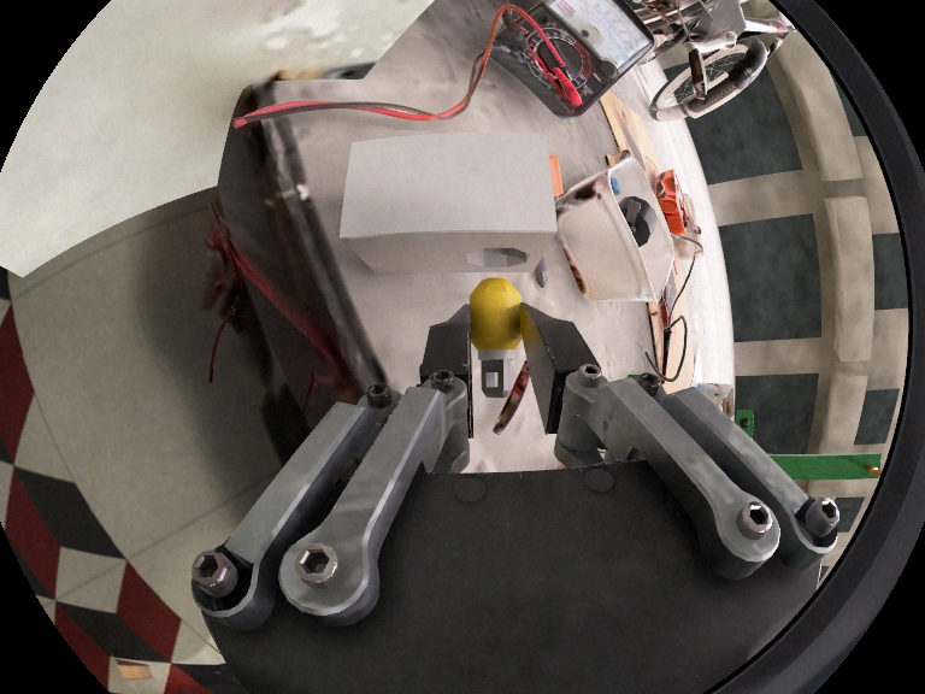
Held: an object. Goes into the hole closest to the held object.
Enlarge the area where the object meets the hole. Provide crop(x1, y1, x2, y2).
crop(360, 210, 620, 470)
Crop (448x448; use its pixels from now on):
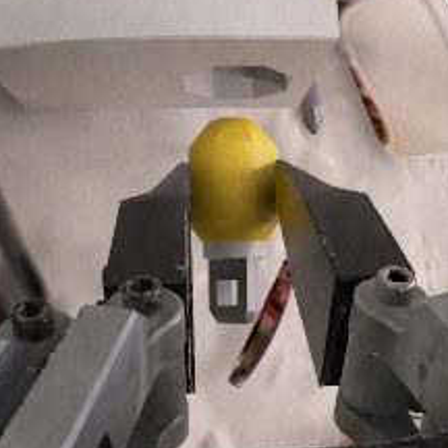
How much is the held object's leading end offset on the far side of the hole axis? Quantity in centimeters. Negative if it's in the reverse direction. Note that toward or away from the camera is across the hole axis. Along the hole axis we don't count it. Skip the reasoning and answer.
-0.15
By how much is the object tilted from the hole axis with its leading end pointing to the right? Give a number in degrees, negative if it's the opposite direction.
0
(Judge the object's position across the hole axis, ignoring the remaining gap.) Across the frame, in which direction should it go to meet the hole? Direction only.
right
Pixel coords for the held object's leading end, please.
[231, 122]
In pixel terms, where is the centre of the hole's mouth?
[236, 83]
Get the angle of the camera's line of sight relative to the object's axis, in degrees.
75
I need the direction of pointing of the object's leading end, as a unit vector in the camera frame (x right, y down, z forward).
[-0.01, -1.00, 0.07]
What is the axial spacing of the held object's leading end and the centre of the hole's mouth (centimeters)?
1.00
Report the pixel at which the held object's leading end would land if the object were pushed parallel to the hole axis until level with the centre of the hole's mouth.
[230, 82]
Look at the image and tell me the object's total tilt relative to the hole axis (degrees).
1
